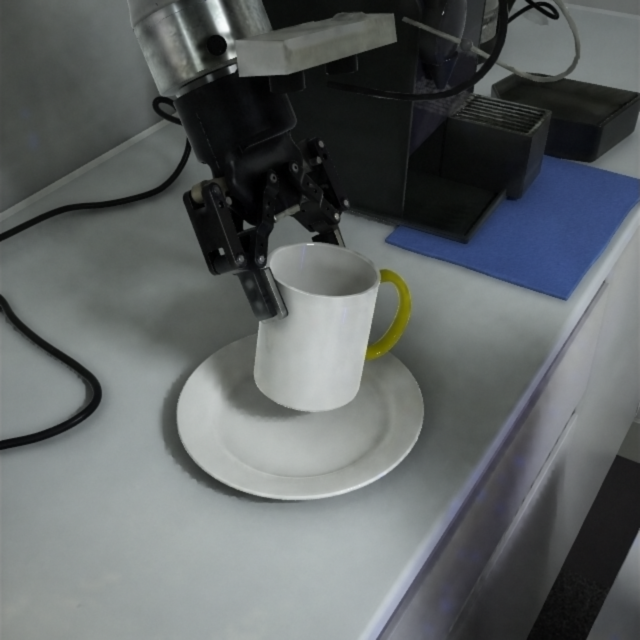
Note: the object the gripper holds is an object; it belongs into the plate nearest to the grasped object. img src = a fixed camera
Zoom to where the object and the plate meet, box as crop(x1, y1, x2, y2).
crop(170, 170, 560, 560)
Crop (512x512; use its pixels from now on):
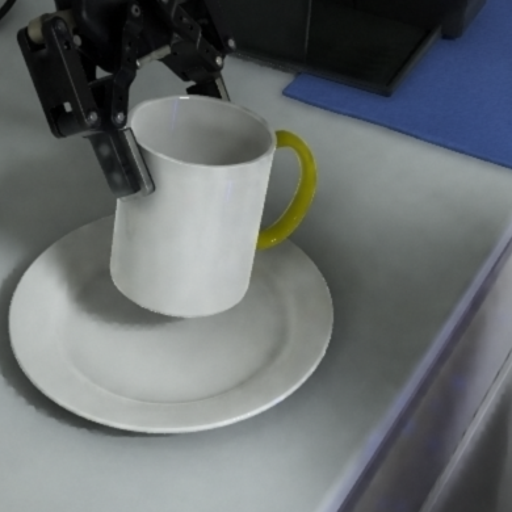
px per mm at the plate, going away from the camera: 1.2
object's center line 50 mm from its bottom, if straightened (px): (177, 209)

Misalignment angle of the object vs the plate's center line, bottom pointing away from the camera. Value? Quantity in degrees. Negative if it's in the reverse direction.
-6

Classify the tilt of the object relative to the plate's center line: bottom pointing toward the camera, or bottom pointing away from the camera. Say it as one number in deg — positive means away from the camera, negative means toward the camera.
-6
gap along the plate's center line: 14.7 mm
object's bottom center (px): (178, 277)

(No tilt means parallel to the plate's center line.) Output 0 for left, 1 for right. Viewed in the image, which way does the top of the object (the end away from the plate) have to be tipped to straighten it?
0

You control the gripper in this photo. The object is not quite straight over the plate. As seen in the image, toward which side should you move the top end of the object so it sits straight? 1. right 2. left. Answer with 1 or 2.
2

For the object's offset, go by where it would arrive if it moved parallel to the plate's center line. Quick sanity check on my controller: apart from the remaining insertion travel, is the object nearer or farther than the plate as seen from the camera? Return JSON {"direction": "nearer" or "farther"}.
{"direction": "farther"}

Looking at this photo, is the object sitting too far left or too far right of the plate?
It's sitting too far right.
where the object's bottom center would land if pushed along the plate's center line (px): (179, 295)
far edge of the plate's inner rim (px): (168, 209)
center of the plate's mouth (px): (170, 305)
